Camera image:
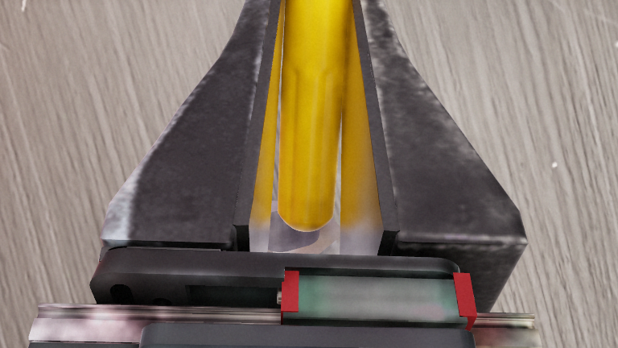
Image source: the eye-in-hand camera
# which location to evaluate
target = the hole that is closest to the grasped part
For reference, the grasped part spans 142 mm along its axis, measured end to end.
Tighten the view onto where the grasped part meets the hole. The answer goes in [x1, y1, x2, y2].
[150, 10, 450, 310]
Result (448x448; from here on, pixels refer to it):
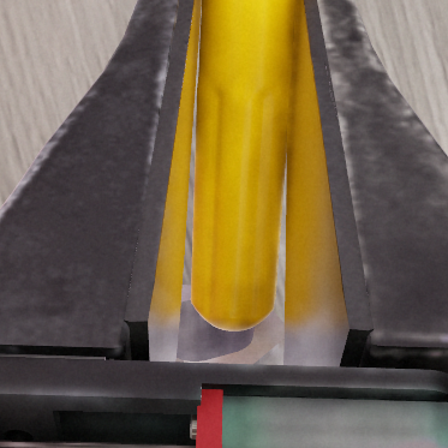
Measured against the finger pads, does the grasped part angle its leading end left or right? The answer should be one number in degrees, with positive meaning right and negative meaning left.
0
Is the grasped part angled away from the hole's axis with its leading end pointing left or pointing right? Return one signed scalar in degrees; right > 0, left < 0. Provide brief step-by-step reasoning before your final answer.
Leading end at [232, 325]
50 mm back along its center line: [245, 70]
If it were straight, that would be at [225, 76]
The difference has a component of 20.6 px right
At about 5.95 px/mm, that's 20.6 / 5.95 = 3.5 mm
Its rear end leans asin(3.5 / 50) = 4° that way, so its leading end points left
So: -4
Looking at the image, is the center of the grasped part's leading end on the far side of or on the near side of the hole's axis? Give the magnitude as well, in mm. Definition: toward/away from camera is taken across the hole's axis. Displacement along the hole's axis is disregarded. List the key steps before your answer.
Leading end at [232, 325], hole at [201, 327]
Gap along the axis ≈ 2.7 mm
Pushed straight in, it lands at [232, 336]
Its miss has a component of 10.3 px to the near side
Scale that way ≈ 2.92 px/mm
Offset = 10.3 / 2.92 = 3.5 mm
So: 3.5 mm to the near side
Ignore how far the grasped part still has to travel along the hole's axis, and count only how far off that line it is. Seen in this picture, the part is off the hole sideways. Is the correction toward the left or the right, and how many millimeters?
Toward the left, 6.0 mm
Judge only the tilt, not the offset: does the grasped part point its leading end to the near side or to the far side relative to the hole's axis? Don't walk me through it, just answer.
near side
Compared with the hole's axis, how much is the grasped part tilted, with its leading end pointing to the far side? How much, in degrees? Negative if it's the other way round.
-4
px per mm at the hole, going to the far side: 2.9
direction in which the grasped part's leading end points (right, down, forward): [-0.05, 0.90, 0.43]
